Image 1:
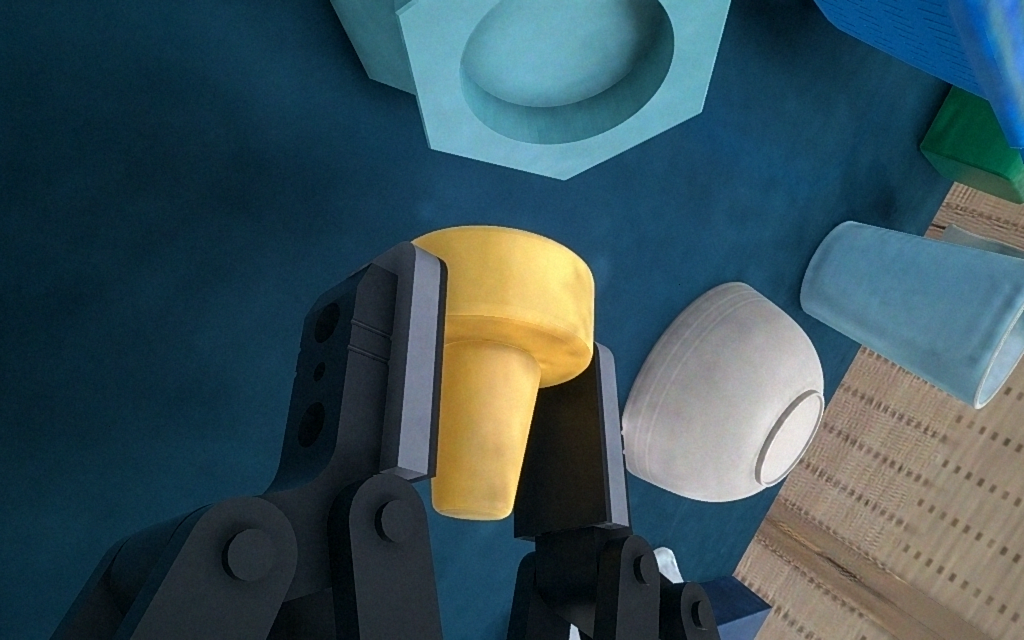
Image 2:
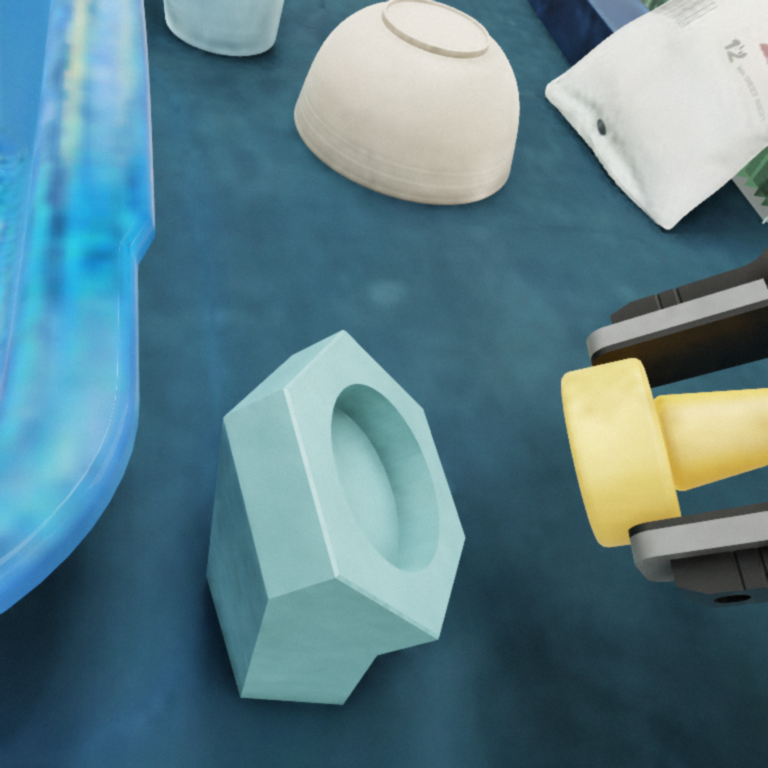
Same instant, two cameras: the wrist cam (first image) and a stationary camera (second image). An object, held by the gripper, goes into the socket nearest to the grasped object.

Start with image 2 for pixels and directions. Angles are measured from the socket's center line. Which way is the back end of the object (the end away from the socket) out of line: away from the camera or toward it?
Away from the camera

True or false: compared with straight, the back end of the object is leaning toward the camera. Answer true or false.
false

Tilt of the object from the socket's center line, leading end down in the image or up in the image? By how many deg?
9° up

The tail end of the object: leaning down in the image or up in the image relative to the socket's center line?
Down

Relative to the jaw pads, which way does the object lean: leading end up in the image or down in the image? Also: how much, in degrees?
0°

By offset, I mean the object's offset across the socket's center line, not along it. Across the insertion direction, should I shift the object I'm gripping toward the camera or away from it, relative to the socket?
I should shift it toward the camera.

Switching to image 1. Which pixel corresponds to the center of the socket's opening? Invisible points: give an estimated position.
(566, 70)

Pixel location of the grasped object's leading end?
(493, 276)

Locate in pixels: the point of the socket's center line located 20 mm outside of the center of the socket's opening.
(583, 149)

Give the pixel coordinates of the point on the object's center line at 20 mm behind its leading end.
(484, 373)

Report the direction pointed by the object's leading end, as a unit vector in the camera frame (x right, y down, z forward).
[0.07, -0.91, 0.41]

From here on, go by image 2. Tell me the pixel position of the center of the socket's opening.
(389, 474)

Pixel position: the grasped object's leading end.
(580, 459)

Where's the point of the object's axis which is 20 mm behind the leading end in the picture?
(675, 441)

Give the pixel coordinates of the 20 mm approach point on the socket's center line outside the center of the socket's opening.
(472, 442)

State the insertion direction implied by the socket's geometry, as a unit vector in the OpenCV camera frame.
[-0.83, 0.38, 0.41]

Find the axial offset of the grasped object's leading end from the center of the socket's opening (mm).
34

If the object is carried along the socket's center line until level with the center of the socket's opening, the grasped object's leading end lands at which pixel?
(446, 505)

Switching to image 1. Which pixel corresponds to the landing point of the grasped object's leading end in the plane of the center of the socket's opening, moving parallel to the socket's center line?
(476, 141)

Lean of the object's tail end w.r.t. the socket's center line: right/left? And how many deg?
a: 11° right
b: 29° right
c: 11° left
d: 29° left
c
